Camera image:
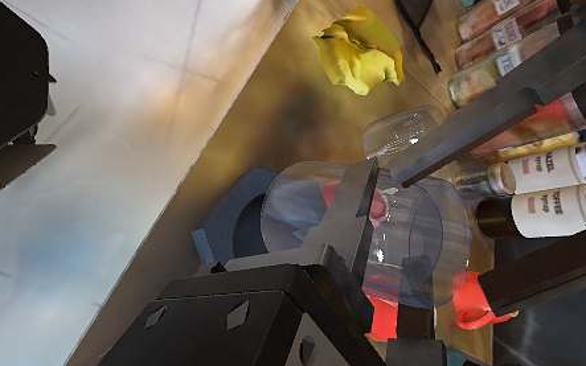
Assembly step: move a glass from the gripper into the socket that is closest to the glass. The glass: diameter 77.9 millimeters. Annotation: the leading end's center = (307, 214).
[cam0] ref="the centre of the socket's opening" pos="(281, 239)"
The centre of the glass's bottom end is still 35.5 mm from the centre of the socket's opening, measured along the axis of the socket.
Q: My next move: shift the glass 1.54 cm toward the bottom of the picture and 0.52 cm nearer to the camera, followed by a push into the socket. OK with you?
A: No. Tilt the glass's tail end 12.9 deg toward the top of the picture and 2.4 deg nearer to the camera, pivoting on its leading end. Then make that move, and slide it straight in.
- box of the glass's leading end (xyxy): [259, 161, 346, 269]
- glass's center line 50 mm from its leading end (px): (356, 224)
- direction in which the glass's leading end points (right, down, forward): [-0.60, 0.04, 0.80]
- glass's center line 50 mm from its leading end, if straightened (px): (352, 205)
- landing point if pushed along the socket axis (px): (285, 219)
